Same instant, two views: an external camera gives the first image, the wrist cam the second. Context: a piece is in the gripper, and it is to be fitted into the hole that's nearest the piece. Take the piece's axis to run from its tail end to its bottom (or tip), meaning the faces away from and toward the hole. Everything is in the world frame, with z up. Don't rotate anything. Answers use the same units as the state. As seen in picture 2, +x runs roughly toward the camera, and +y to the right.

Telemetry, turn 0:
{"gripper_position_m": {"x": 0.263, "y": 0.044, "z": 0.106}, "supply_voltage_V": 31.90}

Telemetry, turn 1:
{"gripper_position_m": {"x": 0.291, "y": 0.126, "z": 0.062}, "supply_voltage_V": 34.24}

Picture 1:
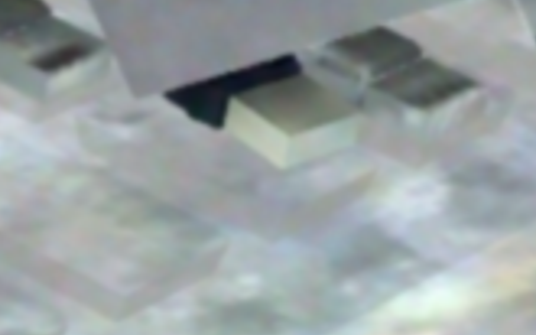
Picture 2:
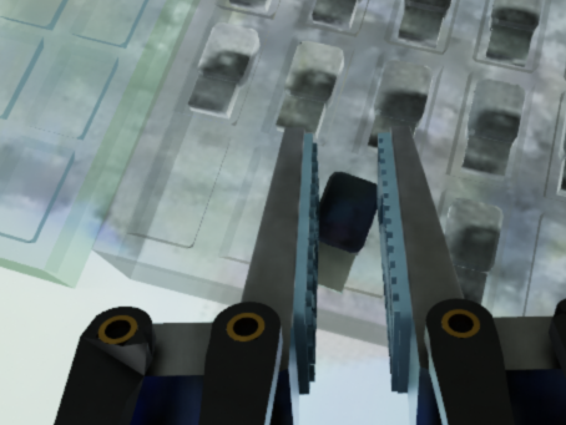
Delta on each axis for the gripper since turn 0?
{"x": 0.028, "y": 0.082, "z": -0.044}
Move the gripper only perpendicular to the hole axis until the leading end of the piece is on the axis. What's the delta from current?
{"x": -0.004, "y": 0.007, "z": 0.000}
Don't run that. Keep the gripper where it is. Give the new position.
{"x": 0.291, "y": 0.126, "z": 0.062}
